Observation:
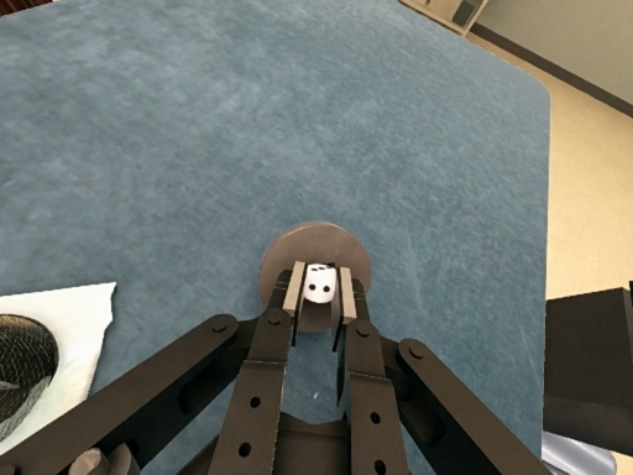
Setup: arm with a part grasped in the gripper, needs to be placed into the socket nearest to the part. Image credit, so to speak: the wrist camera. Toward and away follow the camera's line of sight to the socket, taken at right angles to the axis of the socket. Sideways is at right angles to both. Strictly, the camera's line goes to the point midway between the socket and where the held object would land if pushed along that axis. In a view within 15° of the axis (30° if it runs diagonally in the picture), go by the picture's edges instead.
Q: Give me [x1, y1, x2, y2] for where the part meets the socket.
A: [250, 200, 380, 330]
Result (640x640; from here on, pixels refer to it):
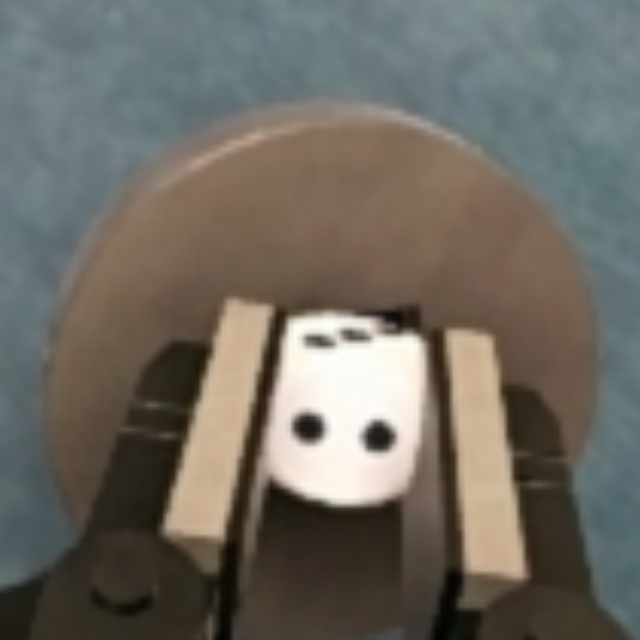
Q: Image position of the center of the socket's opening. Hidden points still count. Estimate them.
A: (336, 400)
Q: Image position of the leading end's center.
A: (346, 381)
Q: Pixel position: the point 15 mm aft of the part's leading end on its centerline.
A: (344, 427)
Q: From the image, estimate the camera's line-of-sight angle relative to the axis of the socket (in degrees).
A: 28°
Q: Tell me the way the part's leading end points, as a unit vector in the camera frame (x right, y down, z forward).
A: [0.04, -0.16, 0.99]
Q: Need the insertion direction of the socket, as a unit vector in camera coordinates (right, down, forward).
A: [-0.20, -0.24, 0.95]
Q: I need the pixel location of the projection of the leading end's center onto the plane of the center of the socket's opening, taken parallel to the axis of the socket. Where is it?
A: (340, 369)
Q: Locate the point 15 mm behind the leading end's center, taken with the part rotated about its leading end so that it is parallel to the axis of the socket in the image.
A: (377, 437)
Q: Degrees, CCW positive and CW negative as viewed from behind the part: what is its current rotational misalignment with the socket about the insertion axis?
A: -11°
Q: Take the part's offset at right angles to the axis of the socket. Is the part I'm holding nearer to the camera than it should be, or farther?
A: It's nearer than it should be.
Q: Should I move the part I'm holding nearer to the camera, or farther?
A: I should move it farther.
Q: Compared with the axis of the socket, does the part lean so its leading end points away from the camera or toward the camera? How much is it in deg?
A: away, 10°
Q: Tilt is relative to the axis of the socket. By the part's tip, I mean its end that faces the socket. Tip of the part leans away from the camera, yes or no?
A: Yes
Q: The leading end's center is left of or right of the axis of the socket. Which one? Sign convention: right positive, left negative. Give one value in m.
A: 0.0022
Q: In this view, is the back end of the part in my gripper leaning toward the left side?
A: Yes
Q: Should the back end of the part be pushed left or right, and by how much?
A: Right, 10°
